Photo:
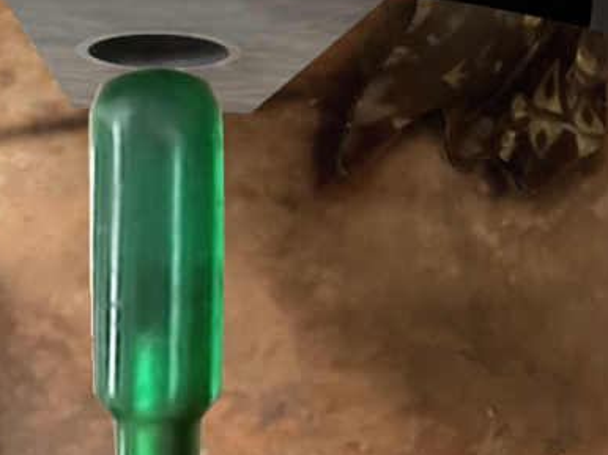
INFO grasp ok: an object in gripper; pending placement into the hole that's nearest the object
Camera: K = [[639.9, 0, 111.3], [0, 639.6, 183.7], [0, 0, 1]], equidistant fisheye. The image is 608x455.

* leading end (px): [155, 70]
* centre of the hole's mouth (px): [158, 53]
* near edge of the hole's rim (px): [158, 34]
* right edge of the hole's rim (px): [229, 54]
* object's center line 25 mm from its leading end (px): [156, 210]
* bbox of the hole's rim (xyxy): [87, 34, 229, 68]
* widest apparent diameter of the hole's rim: 142 px
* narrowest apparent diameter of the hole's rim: 34 px
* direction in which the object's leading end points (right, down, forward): [0.00, -1.00, 0.06]
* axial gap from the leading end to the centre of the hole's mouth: 4.0 mm
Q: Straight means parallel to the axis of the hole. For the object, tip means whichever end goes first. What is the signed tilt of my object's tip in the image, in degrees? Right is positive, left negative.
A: -2°
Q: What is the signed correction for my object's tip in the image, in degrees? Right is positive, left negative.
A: 2°
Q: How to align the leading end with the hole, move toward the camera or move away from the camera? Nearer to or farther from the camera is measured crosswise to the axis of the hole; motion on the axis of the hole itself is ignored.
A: away
